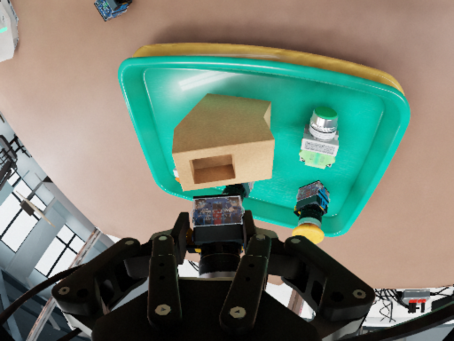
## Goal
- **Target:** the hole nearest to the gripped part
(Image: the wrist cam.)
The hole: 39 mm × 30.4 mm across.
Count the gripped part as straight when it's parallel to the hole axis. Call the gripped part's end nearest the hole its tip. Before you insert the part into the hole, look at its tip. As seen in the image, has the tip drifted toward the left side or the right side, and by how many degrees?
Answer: The right side, 4.5 degrees
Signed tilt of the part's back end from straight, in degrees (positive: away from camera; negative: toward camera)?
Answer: +6.2°
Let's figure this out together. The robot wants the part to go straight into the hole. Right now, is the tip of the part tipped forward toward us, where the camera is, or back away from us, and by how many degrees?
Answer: Forward toward us, 6.2 degrees.
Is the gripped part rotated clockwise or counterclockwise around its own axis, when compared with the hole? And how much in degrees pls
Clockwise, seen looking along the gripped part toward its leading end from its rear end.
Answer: clockwise, 0.9°
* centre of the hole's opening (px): (213, 169)
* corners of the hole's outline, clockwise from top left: (188, 160), (234, 153), (235, 178), (194, 184)
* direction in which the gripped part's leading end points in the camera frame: [-0.06, -0.77, 0.64]
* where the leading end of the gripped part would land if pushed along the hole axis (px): (213, 170)
